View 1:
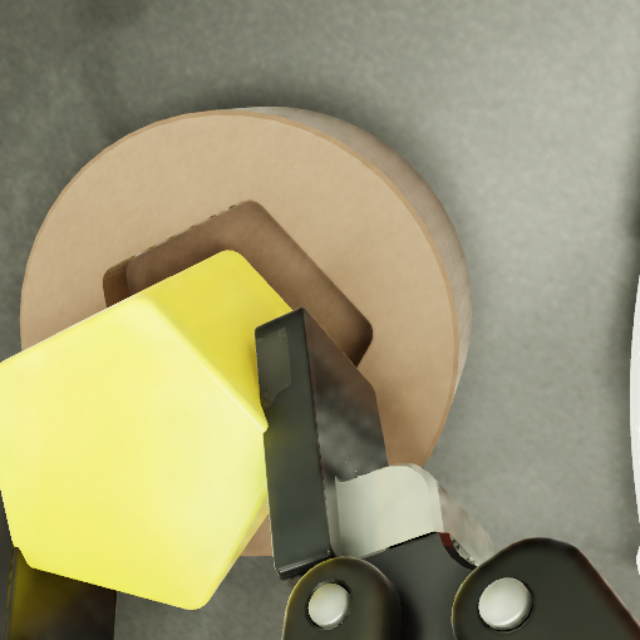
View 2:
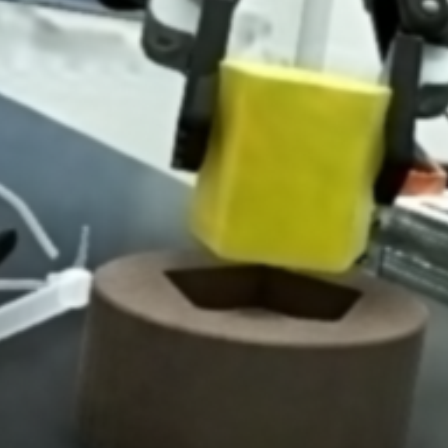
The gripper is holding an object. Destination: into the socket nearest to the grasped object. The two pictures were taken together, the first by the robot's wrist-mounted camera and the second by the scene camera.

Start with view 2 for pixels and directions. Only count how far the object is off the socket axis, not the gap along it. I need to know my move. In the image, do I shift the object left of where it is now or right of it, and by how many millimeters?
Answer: Left of it, 1.4 mm
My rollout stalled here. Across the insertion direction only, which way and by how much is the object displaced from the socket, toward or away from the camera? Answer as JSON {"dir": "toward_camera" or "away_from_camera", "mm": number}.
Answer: {"dir": "away_from_camera", "mm": 3.6}
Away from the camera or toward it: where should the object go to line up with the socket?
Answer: Toward it
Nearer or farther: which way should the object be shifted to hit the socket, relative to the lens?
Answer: Nearer
